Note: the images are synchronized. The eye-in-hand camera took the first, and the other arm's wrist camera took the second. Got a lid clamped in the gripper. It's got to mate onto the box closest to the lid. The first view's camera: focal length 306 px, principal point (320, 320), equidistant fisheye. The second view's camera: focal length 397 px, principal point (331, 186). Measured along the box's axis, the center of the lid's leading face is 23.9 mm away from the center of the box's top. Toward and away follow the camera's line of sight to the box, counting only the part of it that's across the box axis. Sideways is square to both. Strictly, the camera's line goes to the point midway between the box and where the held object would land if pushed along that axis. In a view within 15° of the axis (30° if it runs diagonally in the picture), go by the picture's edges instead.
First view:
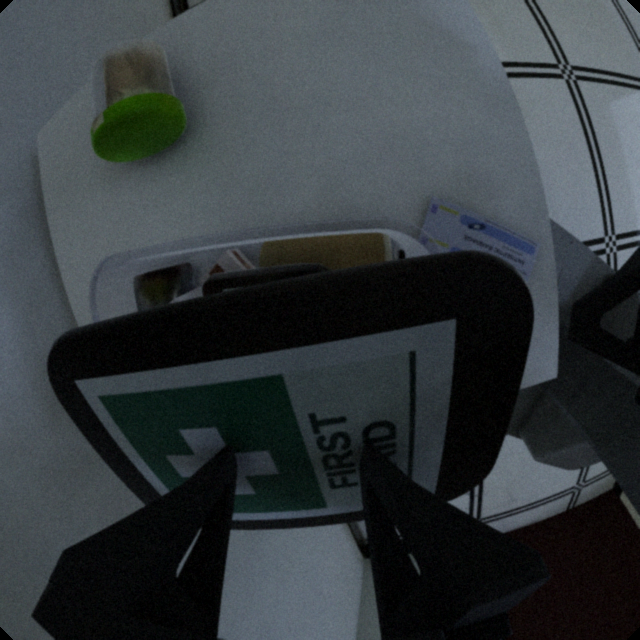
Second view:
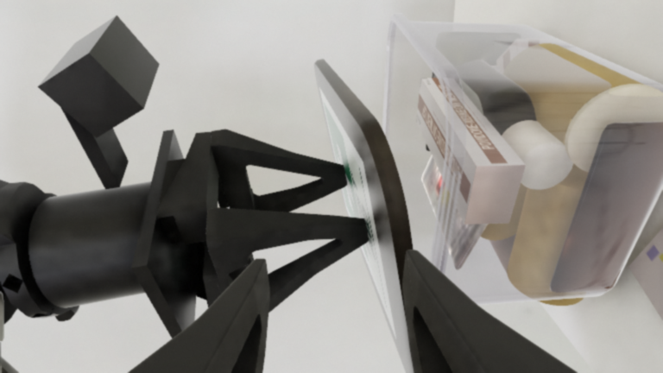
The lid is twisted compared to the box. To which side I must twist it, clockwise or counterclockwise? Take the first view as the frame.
Clockwise

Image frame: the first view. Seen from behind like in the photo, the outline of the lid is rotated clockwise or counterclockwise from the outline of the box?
counterclockwise
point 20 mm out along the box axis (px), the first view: (221, 401)
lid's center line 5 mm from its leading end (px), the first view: (285, 457)
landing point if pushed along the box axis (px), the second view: (405, 192)
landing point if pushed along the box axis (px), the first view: (298, 412)
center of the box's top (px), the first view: (240, 378)
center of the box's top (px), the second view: (401, 144)
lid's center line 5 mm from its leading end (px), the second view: (355, 195)

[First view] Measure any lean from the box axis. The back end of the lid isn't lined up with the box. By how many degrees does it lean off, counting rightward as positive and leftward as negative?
+13.4°

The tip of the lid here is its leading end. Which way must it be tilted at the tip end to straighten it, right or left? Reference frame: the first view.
right

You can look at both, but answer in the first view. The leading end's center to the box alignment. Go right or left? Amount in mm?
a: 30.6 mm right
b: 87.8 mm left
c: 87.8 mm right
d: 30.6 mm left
d

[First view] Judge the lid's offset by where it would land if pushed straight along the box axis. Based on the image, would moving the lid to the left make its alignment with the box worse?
No

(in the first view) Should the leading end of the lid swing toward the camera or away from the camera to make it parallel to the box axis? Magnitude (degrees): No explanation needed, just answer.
away, 3.0°

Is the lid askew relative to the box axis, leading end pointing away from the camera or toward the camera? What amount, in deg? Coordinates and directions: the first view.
toward, 3.0°
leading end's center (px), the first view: (285, 447)

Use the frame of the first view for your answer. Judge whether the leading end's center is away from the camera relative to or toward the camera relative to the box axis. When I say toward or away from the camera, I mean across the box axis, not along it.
away

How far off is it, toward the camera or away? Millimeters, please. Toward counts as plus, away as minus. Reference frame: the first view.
-1.3 mm
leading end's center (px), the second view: (363, 193)
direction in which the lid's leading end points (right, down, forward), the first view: [-0.04, -0.45, 0.89]
